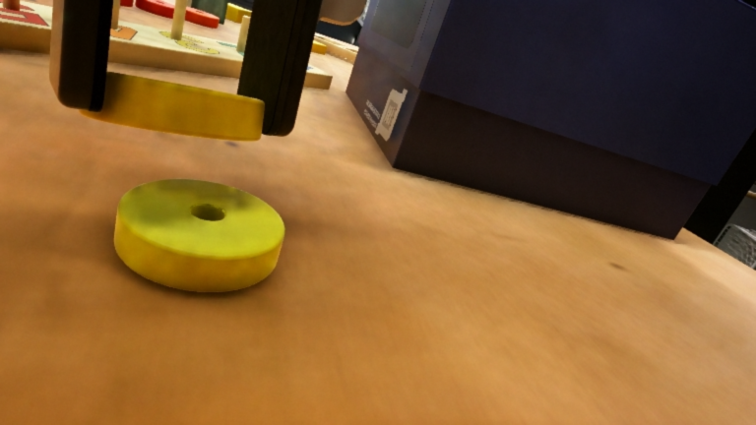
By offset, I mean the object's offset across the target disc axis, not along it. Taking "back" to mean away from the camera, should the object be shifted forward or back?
forward
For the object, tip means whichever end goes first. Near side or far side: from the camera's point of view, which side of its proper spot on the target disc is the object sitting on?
Far side
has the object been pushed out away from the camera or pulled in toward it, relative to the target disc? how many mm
pushed out away from the camera, 8 mm
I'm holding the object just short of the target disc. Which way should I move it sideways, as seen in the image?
Right.
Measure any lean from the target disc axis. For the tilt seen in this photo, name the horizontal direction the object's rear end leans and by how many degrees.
Left, 4°
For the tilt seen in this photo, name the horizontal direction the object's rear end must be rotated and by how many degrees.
Right, 4°
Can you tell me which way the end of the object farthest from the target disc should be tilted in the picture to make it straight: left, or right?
Right
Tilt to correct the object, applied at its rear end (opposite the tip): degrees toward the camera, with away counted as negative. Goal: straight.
15°
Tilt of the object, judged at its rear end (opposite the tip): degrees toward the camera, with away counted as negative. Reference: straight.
-15°
